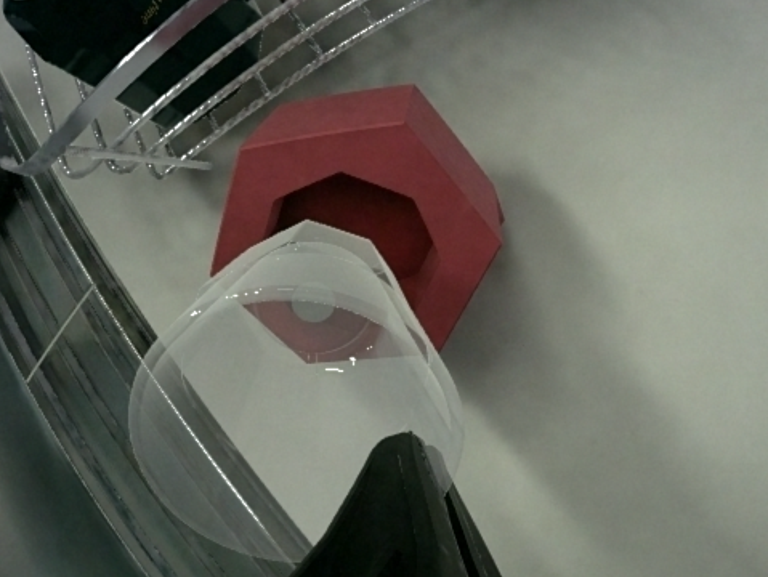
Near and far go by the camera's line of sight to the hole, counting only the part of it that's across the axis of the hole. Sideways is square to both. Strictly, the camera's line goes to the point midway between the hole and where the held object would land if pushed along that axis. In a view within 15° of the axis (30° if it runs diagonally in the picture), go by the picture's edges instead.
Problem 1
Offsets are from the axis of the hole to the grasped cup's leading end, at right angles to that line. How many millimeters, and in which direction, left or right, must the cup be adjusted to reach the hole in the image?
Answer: 5.8 mm, right
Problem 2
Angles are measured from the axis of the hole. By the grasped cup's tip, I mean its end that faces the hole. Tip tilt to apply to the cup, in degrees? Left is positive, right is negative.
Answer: -4.2°
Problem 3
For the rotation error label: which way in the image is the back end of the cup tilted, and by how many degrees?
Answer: Right, 4.2°
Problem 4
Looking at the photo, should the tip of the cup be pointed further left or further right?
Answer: It should be pointed further right.
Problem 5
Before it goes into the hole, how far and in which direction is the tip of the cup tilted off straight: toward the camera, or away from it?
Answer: 13.5° away from the camera
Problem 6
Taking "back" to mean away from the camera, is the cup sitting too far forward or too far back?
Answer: too far back
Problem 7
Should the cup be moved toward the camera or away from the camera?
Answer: toward the camera
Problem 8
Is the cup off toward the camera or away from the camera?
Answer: away from the camera
